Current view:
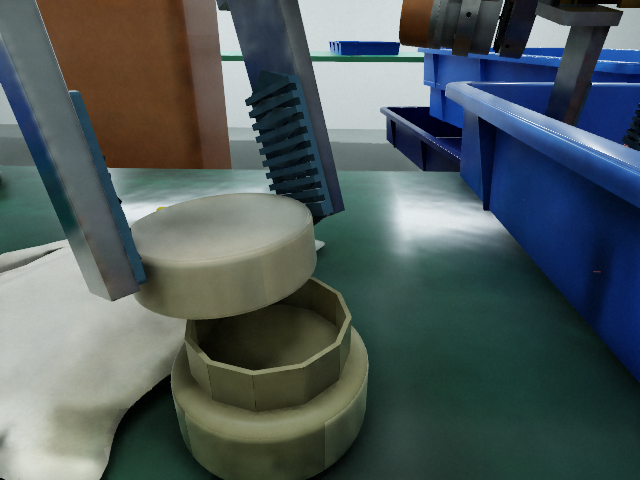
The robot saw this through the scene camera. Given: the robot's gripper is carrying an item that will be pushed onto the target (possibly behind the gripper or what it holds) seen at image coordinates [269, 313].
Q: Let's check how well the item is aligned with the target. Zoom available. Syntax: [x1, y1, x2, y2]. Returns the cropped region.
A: [0, 100, 380, 480]
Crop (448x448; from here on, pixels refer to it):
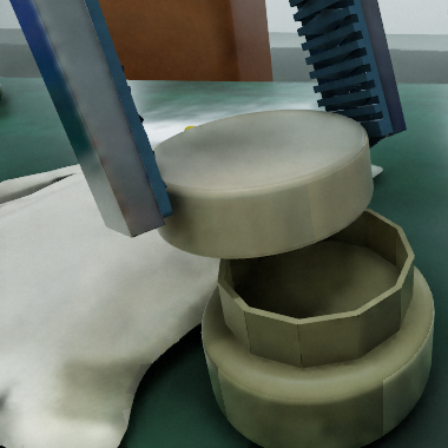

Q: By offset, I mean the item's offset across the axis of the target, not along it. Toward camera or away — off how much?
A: 12 mm away from the camera.

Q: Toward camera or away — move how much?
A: 12 mm toward the camera.

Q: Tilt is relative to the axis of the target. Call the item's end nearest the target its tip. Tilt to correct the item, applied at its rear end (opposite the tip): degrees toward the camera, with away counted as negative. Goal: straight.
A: 3°

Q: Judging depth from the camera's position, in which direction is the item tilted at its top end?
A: Away from the camera's position

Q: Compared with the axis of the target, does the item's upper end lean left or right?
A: Left

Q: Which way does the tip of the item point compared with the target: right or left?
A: Right

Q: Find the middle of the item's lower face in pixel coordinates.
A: (269, 199)

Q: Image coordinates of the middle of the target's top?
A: (317, 251)

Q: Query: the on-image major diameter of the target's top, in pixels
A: 196 px

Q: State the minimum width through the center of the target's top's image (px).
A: 118 px

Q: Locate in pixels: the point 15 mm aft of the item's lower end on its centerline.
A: (259, 143)

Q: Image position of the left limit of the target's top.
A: (217, 263)

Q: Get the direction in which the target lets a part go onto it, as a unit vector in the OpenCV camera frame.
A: [-0.01, 0.89, 0.45]

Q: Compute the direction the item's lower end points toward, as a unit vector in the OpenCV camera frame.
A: [0.06, 0.91, 0.41]

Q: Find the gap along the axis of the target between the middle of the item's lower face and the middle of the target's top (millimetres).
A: 9 mm

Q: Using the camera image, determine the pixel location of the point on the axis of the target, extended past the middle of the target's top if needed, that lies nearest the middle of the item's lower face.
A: (315, 221)

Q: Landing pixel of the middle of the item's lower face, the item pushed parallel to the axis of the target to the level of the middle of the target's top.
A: (272, 228)
